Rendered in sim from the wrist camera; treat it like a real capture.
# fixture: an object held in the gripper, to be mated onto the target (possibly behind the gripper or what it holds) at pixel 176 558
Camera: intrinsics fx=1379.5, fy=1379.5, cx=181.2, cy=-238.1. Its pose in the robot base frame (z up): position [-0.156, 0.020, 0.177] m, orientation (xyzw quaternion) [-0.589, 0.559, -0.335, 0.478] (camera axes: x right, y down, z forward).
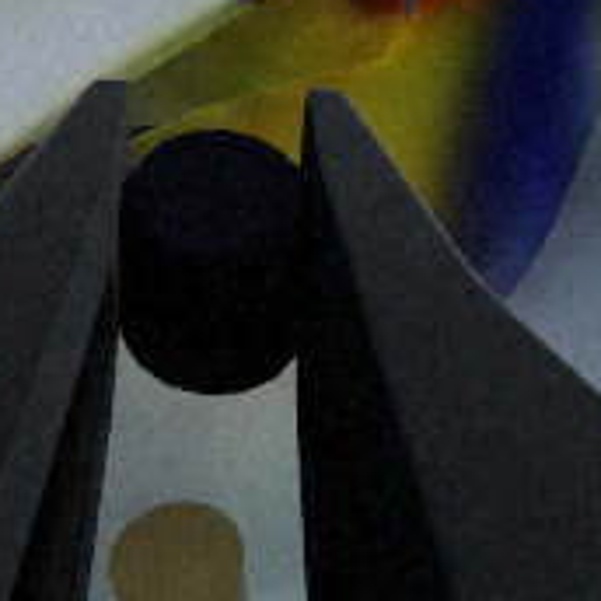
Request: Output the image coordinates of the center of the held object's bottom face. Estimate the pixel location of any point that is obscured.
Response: (212, 319)
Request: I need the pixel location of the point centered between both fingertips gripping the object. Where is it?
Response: (216, 140)
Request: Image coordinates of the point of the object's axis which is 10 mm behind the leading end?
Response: (216, 227)
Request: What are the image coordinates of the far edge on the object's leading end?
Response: (199, 248)
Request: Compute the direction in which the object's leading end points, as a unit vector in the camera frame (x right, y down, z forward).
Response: [-0.02, 0.89, 0.45]
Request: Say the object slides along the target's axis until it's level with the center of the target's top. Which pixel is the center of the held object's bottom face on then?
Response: (244, 519)
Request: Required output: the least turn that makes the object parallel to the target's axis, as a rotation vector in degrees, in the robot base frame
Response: [-10, 6, 0]
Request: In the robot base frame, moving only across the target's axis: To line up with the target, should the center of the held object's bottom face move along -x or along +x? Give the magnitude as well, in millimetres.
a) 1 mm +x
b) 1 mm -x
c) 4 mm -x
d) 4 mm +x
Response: c
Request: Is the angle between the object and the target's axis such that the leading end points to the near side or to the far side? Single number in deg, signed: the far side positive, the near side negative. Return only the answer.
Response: 9
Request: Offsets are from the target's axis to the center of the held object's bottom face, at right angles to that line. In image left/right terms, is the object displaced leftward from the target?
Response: No
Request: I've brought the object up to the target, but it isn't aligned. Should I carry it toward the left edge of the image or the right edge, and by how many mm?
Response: The left edge, 6 mm
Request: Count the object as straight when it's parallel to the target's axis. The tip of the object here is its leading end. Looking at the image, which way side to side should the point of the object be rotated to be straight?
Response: Right
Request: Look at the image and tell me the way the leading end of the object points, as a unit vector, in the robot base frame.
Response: [0.11, 0.18, -0.98]
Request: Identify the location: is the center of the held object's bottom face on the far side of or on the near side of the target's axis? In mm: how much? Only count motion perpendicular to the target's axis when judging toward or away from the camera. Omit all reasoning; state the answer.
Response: Far side, 2 mm
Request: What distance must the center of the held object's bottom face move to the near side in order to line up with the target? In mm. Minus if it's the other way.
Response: 2
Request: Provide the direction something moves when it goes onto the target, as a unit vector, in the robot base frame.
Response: [0.00, 0.00, -1.00]
